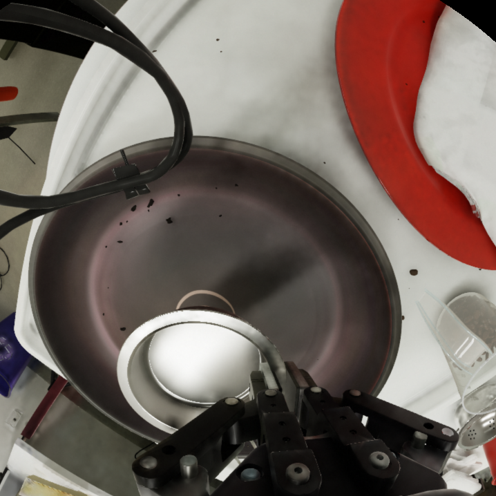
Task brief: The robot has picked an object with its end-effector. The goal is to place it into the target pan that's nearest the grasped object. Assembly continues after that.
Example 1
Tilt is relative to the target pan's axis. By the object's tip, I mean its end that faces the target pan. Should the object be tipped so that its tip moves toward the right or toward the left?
Its tip should move toward the right.
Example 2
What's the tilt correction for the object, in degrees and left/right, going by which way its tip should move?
5° right
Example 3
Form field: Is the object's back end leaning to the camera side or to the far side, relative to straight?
The back end leans 9° to the camera side.
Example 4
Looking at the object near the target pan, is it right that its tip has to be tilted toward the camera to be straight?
Yes
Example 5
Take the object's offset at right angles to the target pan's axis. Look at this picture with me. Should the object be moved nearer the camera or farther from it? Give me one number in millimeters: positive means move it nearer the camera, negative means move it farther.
-25 mm
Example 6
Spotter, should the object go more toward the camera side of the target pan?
No
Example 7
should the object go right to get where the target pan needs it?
no
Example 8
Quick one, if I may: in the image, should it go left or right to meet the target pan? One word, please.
left
